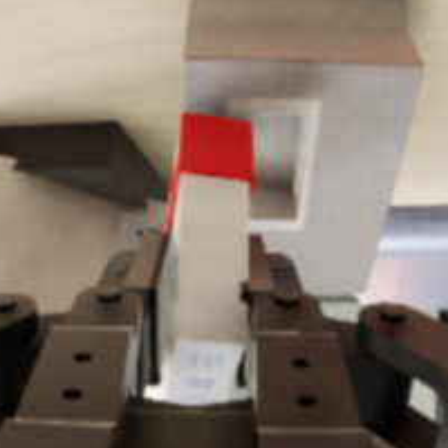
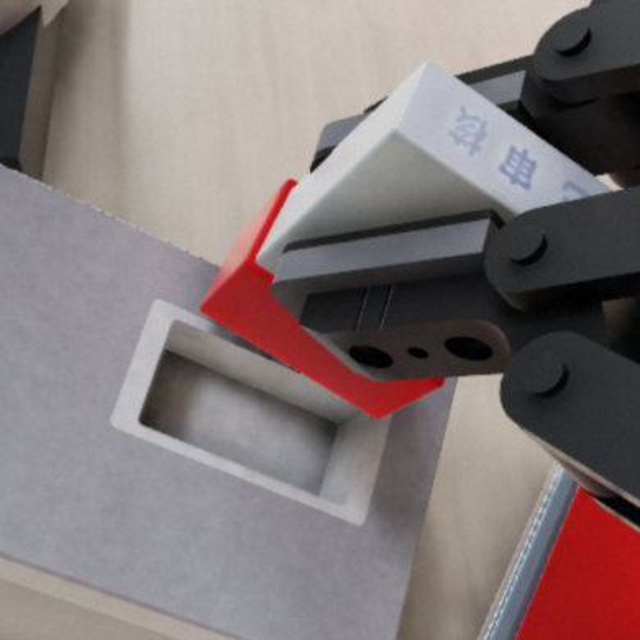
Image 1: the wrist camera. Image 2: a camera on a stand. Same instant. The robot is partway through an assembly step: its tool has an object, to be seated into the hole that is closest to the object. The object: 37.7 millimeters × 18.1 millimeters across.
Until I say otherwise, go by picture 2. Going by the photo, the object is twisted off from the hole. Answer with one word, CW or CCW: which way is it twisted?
CW
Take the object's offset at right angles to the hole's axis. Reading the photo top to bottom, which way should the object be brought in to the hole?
Toward the bottom
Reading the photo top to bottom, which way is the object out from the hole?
Toward the top
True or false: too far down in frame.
False
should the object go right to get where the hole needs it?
no
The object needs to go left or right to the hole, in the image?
Left
